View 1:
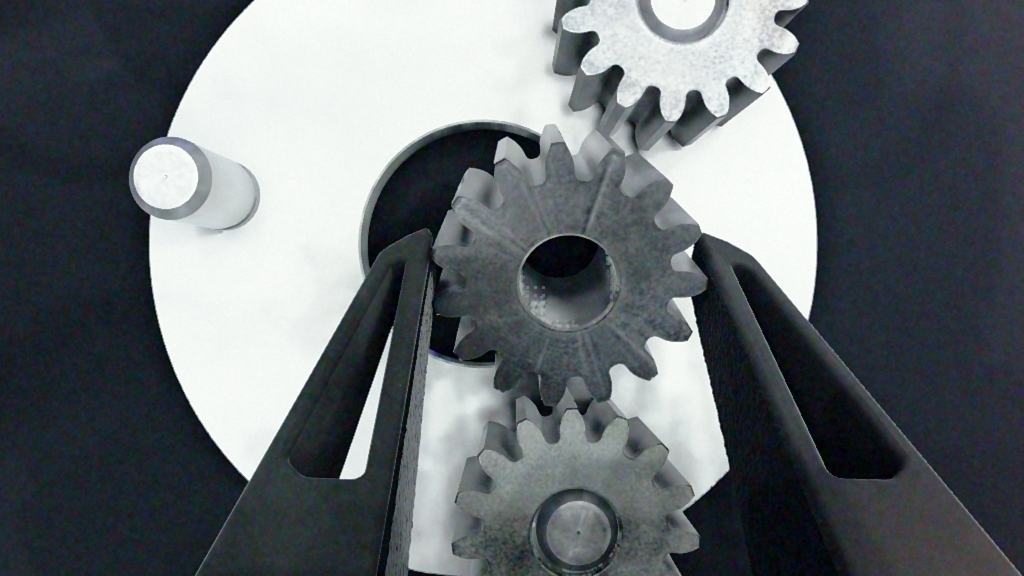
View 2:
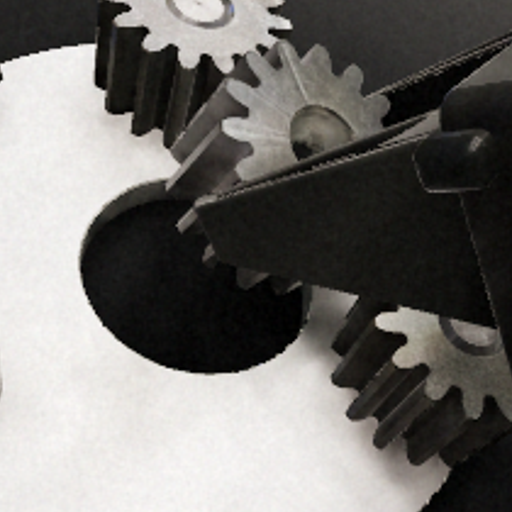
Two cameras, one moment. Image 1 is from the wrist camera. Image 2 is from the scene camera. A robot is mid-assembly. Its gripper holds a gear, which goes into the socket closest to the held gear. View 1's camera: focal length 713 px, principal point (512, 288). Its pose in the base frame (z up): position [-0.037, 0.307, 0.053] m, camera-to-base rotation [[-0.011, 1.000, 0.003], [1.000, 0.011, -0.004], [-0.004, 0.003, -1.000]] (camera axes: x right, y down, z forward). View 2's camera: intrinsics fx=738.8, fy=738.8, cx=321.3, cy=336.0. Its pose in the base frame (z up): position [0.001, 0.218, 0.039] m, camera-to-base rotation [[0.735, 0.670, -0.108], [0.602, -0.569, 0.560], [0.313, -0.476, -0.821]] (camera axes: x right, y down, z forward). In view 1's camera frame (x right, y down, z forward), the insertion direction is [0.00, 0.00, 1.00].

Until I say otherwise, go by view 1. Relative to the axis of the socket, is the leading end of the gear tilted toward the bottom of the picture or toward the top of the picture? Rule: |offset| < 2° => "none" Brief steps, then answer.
Leading end at (558, 239)
20 mm back along its center line: (565, 271)
If it were straight, that would be at (566, 231)
The difference has a component of 39.8 px toward the bottom of the picture
At about 6.29 px/mm, that's 39.8 / 6.29 = 6.3 mm
Its tail end leans asin(6.3 / 20) = 18° that way, so its leading end points toward the top of the picture
Answer: up
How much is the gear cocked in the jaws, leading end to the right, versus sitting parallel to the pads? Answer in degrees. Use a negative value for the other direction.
0
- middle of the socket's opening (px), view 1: (482, 243)
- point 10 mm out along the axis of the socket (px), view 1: (480, 240)
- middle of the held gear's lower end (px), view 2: (259, 199)
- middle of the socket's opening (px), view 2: (201, 269)
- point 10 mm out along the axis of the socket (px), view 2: (210, 242)
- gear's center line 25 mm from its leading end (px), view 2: (322, 146)
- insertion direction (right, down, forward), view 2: [-0.31, 0.48, 0.82]
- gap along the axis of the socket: 12.7 mm
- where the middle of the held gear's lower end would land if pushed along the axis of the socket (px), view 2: (246, 234)
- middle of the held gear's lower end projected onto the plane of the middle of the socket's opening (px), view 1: (555, 243)
